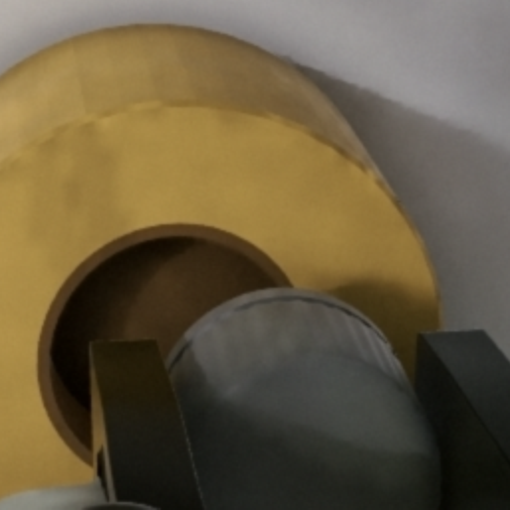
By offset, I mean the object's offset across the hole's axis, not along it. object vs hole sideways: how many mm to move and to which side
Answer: 9.2 mm, left
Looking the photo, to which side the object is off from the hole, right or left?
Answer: Right
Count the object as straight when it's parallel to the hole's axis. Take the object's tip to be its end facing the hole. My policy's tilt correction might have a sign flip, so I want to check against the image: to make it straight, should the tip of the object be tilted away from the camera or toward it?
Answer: The tip should be tilted toward the camera.
